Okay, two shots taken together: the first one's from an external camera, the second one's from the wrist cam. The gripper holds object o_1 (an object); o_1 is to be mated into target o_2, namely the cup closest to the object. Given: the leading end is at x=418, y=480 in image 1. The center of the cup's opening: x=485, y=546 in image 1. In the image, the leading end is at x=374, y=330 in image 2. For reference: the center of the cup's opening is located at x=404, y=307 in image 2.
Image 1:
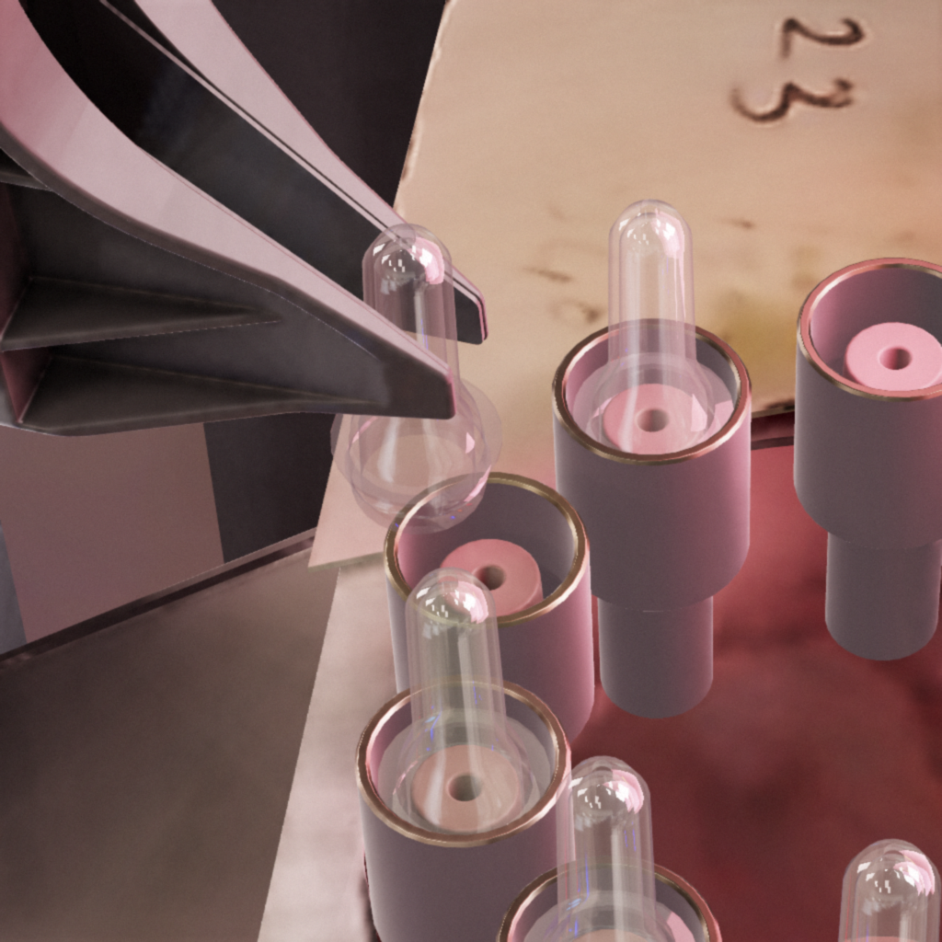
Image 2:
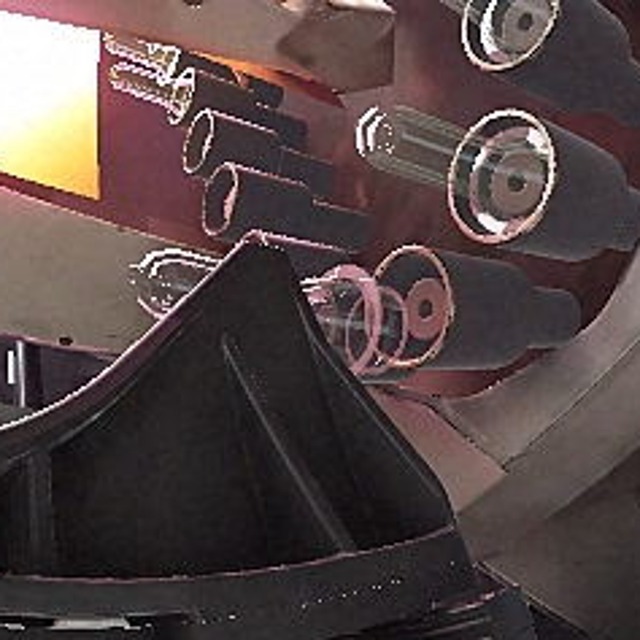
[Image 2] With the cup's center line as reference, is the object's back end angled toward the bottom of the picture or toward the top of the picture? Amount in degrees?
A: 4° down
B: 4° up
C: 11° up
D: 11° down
B
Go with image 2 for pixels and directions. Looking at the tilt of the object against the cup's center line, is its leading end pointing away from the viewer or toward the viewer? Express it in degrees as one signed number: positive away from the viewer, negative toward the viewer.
1
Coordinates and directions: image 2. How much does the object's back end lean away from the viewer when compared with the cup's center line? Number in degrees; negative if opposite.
-1
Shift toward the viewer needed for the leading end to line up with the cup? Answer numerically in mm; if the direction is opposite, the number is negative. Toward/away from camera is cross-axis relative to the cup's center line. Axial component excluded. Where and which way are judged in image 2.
-9
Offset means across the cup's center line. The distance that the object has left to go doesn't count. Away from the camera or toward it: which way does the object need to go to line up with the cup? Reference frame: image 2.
away
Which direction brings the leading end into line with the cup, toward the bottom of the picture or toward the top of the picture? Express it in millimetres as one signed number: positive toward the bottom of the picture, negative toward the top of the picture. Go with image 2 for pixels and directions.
-7
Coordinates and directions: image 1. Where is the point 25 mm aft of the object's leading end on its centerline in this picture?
x=414, y=395
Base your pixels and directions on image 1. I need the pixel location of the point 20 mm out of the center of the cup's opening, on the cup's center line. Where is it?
x=480, y=476
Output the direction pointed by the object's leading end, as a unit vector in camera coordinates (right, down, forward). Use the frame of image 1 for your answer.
[0.02, 0.61, 0.79]
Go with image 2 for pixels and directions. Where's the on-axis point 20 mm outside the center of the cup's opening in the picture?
x=353, y=301
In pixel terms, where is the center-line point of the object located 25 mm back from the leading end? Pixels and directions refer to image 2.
x=300, y=316
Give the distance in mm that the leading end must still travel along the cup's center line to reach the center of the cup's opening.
19 mm
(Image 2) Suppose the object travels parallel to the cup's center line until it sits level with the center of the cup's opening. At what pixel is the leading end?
x=422, y=333
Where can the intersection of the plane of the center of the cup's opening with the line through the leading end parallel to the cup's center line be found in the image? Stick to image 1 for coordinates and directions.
x=424, y=545
